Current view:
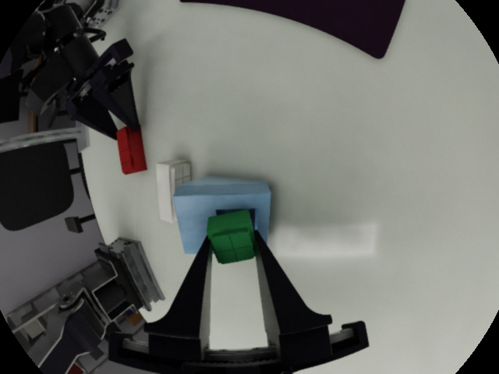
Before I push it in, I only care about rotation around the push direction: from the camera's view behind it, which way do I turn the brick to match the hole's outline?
Clockwise
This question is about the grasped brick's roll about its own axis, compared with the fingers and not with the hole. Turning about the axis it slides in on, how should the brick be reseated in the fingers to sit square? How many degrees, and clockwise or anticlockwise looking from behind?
13 degrees clockwise
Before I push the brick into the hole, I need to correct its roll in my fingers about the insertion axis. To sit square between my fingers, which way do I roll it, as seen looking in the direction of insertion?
Clockwise
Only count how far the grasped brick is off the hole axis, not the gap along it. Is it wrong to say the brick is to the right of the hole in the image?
Yes
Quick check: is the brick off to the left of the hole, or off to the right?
It's off to the left.
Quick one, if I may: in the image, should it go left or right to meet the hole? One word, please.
right
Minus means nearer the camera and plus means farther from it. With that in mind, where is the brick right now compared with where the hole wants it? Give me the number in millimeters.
-2.6 mm
